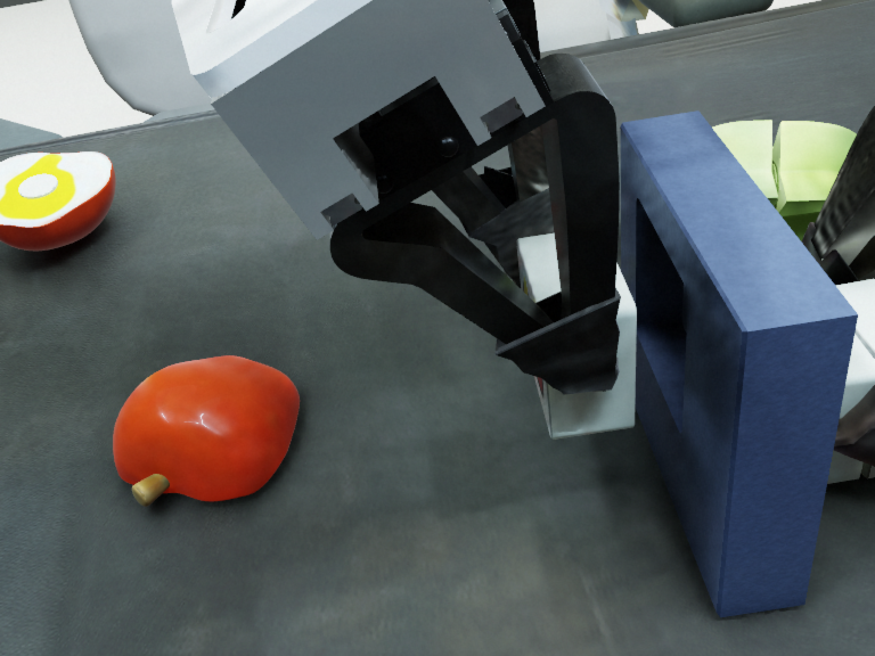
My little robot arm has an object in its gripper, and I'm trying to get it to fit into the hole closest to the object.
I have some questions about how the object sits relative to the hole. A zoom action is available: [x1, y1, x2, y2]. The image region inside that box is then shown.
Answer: [385, 110, 875, 600]
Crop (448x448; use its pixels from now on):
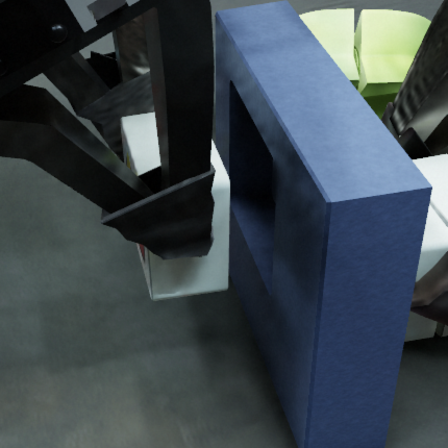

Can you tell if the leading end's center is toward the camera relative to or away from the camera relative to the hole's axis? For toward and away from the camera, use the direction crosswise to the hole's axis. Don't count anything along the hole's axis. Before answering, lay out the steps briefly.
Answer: Leading end at (212, 196), hole at (250, 185)
Gap along the axis ≈ 9.9 mm
Pushed straight in, it lands at (248, 190)
Its miss has a component of 2.4 px away from the camera
Scale that way ≈ 0.87 px/mm
Offset = 2.4 / 0.87 = 2.8 mm
Answer: Away

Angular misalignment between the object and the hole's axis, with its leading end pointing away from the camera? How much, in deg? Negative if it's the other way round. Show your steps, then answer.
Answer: If it were straight, the object would be seen about 79° from end-on
It's seen about 79° from end-on
Its rear end leans 79 - 79 = 0°
Answer: 0

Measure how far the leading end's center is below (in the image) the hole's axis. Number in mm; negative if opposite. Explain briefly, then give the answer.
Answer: Leading end at (212, 196), hole at (250, 185)
Gap along the axis ≈ 9.9 mm
Pushed straight in, it lands at (248, 190)
Its miss has a component of 4.7 px down in the image
Scale that way ≈ 3.71 px/mm
Offset = 4.7 / 3.71 = 1.3 mm
Answer: 1.3
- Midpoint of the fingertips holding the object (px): (176, 207)
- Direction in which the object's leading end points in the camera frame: [0.99, -0.14, 0.00]
